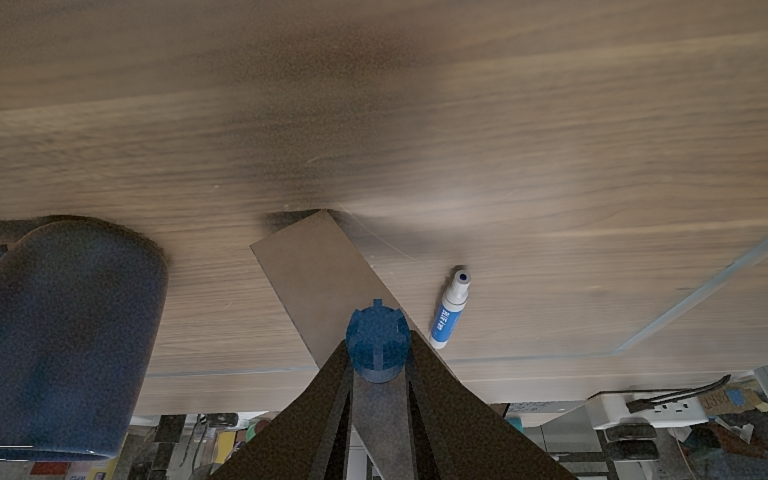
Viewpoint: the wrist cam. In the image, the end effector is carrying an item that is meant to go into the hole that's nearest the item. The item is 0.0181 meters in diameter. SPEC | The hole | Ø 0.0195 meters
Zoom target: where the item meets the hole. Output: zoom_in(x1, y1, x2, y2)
zoom_in(290, 270, 460, 440)
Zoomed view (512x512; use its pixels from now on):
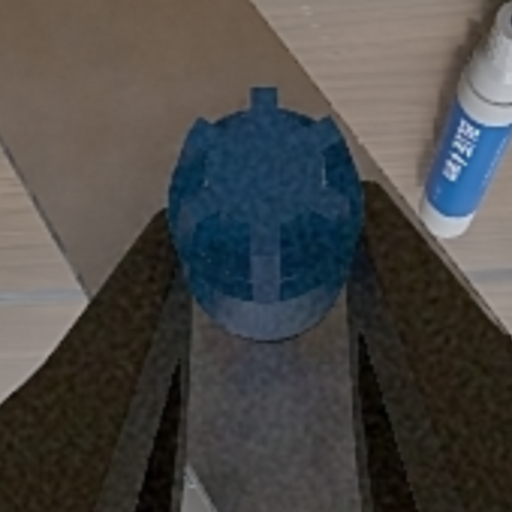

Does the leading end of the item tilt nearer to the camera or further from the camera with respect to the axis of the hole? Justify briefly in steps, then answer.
If it were straight, the item would be seen about 17° from end-on
It's seen about 14° from end-on
Its rear end leans 17 - 14 = 3° nearer to the camera, so its leading end points further from the camera
So: Further

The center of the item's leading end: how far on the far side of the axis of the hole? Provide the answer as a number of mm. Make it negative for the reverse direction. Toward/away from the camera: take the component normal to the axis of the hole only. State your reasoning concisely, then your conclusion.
Leading end at (266, 253), hole at (268, 263)
Gap along the axis ≈ 24.4 mm
Pushed straight in, it lands at (266, 313)
Its miss has a component of 49.4 px nearer to the camera
Scale that way ≈ 7.95 px/mm
Offset = 49.4 / 7.95 = 6.2 mm
So: -6.2
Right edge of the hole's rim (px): (343, 263)
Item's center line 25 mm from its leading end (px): (265, 181)
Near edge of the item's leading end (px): (266, 341)
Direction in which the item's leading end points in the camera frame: [-0.01, 0.53, 0.85]
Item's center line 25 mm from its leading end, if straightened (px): (266, 165)
